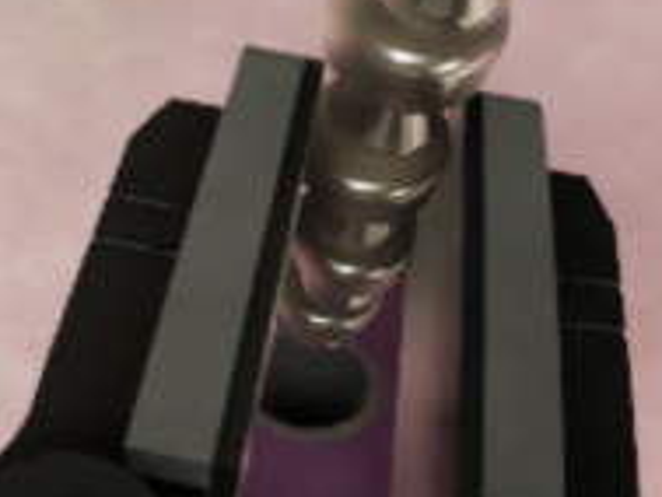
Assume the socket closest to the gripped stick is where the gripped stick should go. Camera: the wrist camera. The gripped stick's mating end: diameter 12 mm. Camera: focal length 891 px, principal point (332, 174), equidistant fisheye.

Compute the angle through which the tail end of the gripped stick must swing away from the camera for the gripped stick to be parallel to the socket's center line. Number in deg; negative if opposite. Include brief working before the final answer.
If it were straight, the gripped stick would be seen about 49° from end-on
It's seen about 18° from end-on
Its tail end leans 49 - 18 = 31° toward the camera, so its leading end points away from the camera
Answer: +31

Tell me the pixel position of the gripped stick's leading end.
(318, 321)

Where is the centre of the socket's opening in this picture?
(305, 378)

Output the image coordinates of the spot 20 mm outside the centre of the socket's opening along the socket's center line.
(331, 262)

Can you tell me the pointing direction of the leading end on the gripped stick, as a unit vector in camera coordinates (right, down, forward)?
[-0.11, 0.44, 0.89]

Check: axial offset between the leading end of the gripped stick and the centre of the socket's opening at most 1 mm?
no

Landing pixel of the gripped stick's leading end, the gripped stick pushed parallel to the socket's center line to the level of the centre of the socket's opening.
(305, 377)
